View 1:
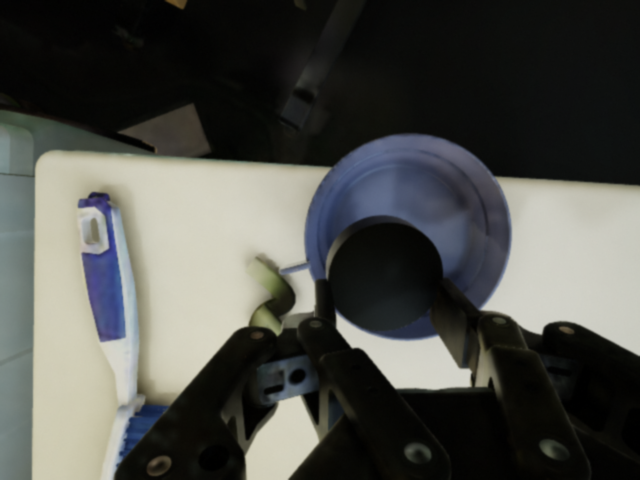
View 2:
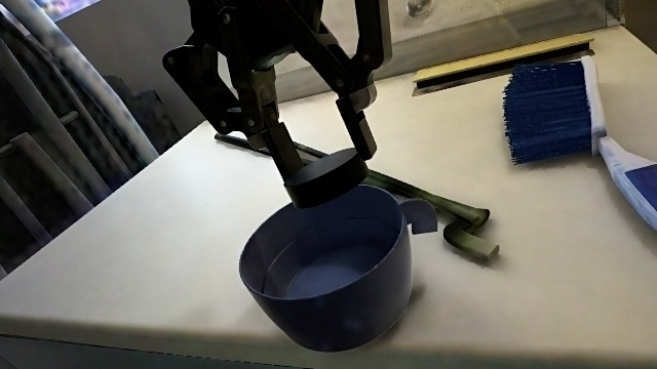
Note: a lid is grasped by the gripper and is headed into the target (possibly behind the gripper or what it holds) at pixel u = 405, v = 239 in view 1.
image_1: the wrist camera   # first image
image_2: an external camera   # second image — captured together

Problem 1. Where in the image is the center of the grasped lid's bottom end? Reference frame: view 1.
(379, 267)
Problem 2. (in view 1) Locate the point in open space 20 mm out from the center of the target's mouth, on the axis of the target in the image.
(409, 243)
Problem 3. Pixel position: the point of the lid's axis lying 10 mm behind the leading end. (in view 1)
(383, 275)
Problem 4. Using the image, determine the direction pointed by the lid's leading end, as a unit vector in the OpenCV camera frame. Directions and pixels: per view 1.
[-0.05, -0.28, 0.96]
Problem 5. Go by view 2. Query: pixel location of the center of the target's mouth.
(319, 233)
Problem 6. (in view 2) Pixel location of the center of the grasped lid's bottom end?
(331, 187)
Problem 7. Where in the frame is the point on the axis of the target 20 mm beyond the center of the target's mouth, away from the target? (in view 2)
(308, 207)
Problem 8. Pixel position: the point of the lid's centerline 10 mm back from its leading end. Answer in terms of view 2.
(324, 173)
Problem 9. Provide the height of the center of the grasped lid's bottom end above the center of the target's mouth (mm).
24.9 mm
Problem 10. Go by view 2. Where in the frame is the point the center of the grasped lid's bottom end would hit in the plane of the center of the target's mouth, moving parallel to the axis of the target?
(344, 220)
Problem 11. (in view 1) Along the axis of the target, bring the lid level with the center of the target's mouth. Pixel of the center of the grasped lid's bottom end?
(377, 259)
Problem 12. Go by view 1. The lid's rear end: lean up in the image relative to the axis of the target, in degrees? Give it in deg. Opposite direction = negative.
-11
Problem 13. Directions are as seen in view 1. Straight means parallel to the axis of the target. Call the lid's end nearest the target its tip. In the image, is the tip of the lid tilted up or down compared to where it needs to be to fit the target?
up
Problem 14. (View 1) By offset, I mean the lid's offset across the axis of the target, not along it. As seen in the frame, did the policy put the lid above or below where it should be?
Below
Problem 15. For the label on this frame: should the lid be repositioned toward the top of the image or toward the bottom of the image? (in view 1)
Top
